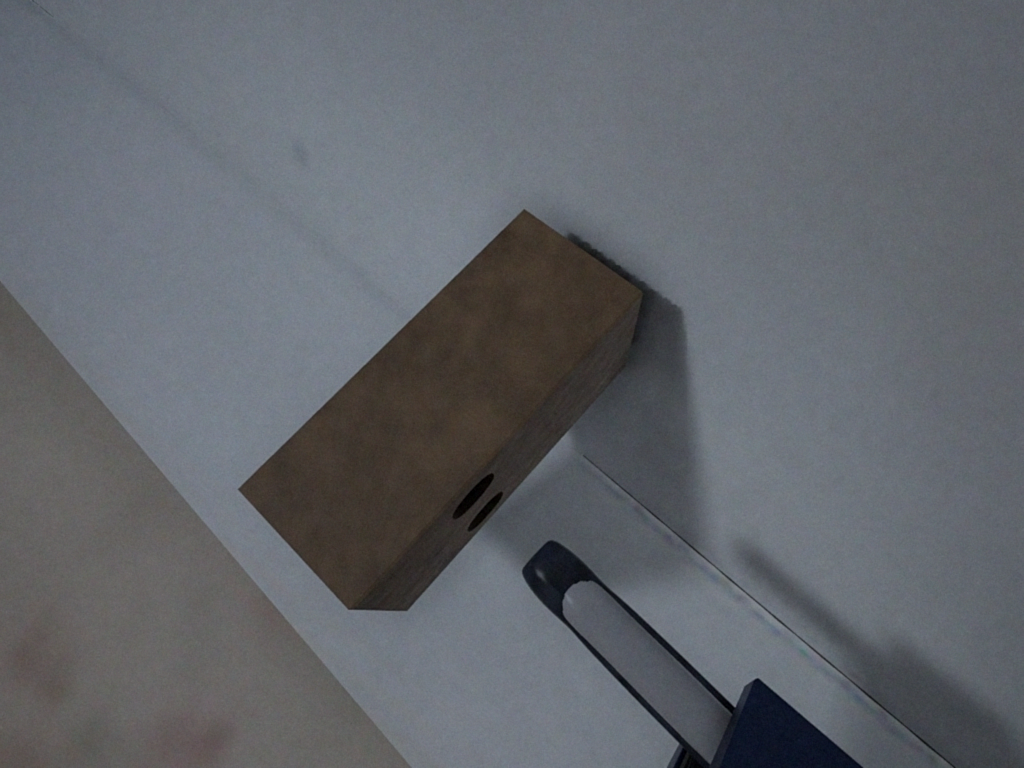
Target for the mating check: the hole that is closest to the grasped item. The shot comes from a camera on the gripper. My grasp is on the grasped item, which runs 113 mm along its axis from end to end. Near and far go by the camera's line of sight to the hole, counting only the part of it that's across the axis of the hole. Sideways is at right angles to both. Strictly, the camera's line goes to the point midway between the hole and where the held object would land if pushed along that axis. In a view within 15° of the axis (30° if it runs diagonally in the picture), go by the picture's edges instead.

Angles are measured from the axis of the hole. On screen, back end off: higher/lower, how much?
Lower, 2°
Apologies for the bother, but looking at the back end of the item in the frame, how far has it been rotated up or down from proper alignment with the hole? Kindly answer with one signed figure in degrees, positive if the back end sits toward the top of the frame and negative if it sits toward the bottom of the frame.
-2°
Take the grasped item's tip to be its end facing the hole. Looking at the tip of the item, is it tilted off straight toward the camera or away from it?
Away
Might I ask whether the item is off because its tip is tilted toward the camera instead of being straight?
No
